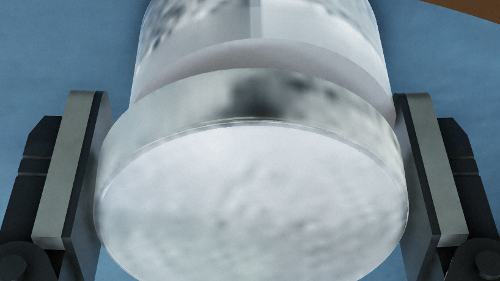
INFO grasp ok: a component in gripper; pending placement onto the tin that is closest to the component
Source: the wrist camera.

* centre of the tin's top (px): [263, 148]
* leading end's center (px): [252, 180]
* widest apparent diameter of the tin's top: 272 px
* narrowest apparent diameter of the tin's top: 192 px
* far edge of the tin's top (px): [264, 233]
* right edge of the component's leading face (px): [401, 176]
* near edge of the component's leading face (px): [248, 67]
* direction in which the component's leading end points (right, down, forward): [-0.05, -0.74, 0.67]
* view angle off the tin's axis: 45°
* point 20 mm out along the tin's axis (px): [265, 220]
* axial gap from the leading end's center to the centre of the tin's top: 0.010 m
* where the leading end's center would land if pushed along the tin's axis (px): [251, 146]
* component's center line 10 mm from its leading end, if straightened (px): [253, 218]
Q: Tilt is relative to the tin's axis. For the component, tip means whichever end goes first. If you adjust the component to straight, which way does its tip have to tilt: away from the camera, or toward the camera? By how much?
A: Away from the camera, 3 degrees
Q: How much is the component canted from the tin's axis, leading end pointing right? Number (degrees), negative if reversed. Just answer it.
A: 0
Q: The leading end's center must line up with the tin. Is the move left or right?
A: right
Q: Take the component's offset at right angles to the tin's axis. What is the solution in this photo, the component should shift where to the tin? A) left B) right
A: B
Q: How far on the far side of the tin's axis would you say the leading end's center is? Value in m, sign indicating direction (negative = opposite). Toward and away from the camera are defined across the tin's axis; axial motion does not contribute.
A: -0.001
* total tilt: 3°
